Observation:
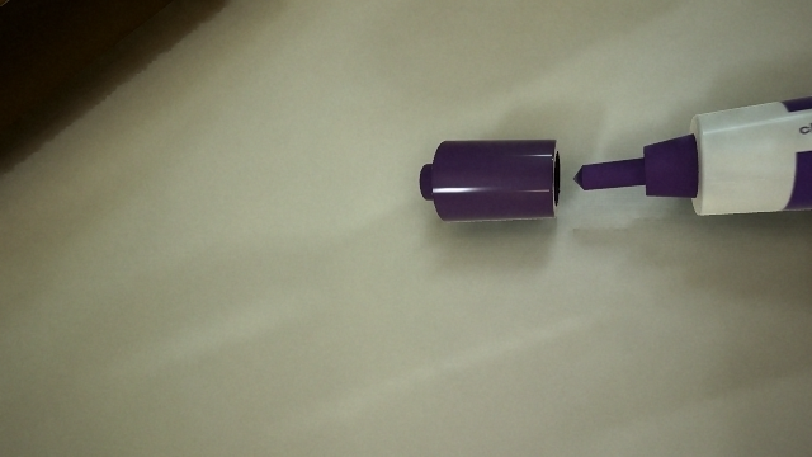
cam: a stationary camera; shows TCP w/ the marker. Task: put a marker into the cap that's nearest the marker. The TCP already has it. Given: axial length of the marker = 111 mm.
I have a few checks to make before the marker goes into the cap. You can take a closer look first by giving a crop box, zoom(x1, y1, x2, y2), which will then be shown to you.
zoom(500, 60, 800, 360)
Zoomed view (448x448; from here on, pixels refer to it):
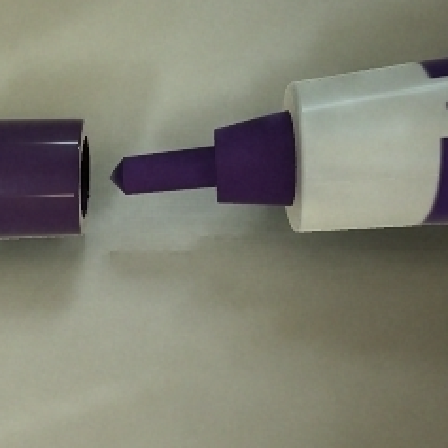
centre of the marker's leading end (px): (108, 177)
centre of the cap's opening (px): (85, 177)
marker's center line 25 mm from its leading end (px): (359, 150)
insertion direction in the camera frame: [-0.88, -0.03, 0.47]
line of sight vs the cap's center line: 85°
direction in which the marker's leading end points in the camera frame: [-0.84, 0.04, 0.54]
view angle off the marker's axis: 82°
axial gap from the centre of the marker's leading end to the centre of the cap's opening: 2.9 mm
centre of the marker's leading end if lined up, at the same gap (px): (108, 177)
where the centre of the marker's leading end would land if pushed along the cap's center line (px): (84, 178)
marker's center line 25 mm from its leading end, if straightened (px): (353, 171)
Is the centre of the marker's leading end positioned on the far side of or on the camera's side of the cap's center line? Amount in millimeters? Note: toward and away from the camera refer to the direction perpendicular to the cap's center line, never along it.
Unclear from this view: probably between 7.0 mm to the camera's side and 4.0 mm to the far side. I'd look again from closer, or from another side.
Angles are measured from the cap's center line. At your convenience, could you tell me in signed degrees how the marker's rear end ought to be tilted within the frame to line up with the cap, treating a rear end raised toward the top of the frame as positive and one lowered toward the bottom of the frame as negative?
-5°
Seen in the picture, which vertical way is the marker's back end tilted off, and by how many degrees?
Up, 5°
